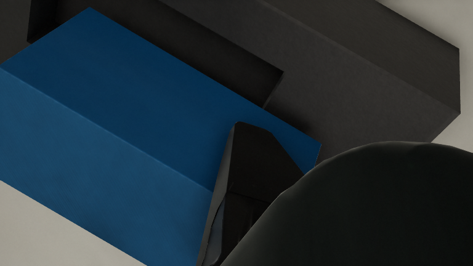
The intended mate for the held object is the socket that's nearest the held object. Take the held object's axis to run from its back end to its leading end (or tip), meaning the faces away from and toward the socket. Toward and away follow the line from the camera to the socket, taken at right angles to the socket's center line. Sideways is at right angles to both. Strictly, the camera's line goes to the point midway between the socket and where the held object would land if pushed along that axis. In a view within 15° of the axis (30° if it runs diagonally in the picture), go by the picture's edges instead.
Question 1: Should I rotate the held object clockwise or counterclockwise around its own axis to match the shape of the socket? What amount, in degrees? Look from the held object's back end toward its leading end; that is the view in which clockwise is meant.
Counterclockwise, 1°
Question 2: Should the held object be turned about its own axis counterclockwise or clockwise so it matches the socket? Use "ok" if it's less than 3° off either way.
ok
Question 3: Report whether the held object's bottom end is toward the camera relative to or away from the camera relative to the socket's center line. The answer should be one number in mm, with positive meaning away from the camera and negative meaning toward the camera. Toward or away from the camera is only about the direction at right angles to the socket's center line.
5.8
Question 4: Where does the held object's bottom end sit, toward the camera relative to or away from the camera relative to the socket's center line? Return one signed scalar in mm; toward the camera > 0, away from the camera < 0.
-5.8
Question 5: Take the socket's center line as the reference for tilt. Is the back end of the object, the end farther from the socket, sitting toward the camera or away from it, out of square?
Toward the camera
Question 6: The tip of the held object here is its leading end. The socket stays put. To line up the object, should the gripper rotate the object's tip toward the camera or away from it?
Rotate the tip 3° toward the camera.
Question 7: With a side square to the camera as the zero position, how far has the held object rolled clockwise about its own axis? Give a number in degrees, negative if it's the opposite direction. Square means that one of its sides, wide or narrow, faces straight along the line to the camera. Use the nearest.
-8
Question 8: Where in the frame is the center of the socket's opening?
(145, 55)
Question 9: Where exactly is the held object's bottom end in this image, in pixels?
(183, 120)
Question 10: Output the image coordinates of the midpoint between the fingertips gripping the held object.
(225, 181)
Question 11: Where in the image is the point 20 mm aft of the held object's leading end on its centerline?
(156, 156)
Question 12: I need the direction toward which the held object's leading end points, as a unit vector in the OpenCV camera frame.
[0.31, -0.55, 0.77]
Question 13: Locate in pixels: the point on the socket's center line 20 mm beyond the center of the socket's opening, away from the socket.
(113, 89)
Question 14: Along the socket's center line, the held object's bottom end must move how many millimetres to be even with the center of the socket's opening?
6.0 mm
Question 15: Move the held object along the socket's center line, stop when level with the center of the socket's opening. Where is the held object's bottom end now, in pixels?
(191, 109)
